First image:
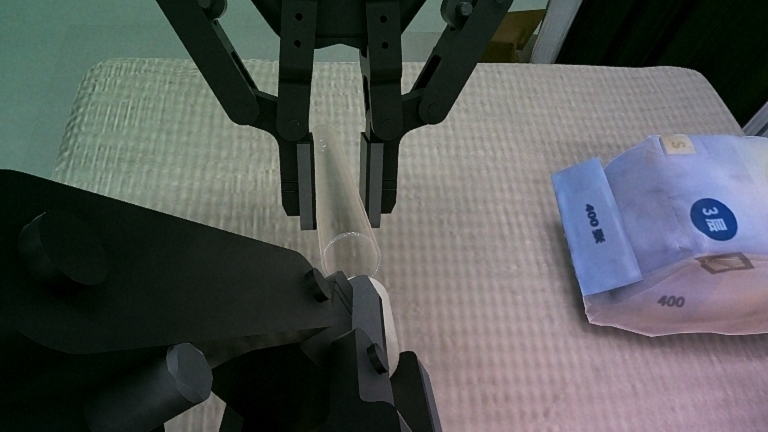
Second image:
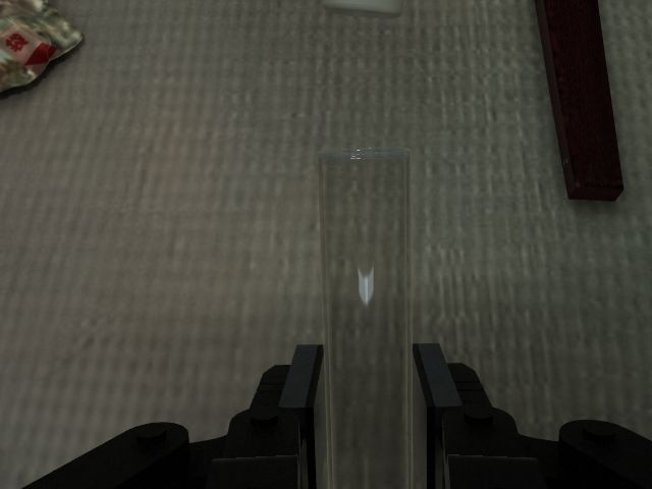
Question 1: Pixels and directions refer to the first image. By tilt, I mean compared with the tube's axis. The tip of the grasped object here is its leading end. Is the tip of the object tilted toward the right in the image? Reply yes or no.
yes

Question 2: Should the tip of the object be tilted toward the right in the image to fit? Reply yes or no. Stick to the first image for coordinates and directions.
no

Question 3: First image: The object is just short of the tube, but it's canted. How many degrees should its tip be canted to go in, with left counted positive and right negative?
+7°

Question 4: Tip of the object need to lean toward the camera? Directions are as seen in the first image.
Yes

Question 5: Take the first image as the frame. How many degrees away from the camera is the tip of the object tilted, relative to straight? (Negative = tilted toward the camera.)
4°
